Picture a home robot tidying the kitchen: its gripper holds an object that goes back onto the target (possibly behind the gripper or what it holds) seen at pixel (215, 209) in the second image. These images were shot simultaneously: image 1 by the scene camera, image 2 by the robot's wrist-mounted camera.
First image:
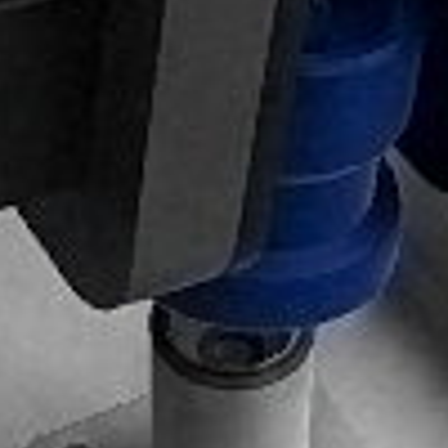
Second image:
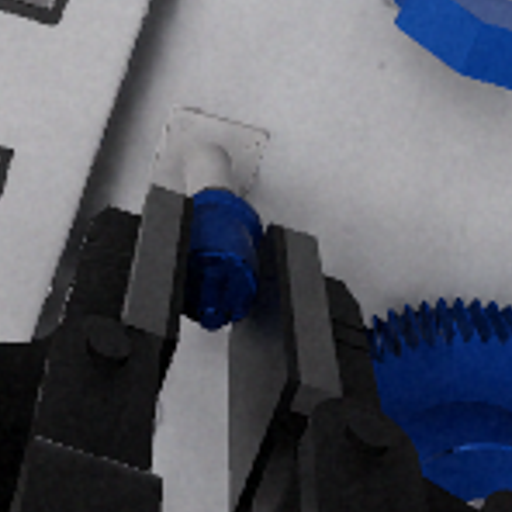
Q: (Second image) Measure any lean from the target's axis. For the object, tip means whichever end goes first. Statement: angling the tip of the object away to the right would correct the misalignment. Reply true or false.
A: false
